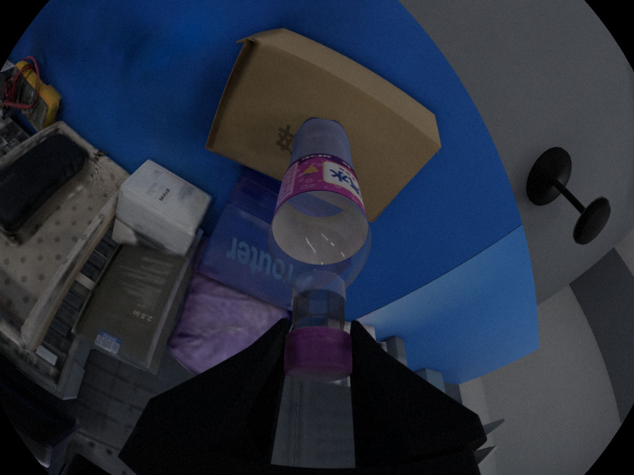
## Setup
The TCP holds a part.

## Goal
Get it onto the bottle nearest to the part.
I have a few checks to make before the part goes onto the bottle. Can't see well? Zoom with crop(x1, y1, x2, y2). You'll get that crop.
crop(280, 290, 380, 390)
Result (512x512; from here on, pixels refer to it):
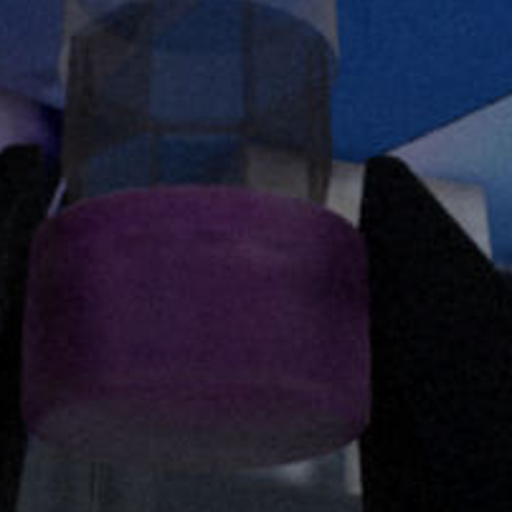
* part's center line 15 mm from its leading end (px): (195, 414)

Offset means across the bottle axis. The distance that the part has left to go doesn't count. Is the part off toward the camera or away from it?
away

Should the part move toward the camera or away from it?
toward
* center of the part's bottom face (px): (197, 256)
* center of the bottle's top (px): (197, 188)
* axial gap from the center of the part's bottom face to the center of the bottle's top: 4.4 mm

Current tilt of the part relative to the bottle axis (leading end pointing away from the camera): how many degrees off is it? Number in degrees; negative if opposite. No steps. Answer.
0
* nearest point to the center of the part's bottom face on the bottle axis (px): (196, 233)

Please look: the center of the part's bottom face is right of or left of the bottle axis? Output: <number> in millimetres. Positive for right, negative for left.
0.2
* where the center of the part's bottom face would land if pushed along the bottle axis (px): (198, 213)
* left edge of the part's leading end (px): (29, 251)
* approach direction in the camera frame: [0.02, -0.68, 0.73]
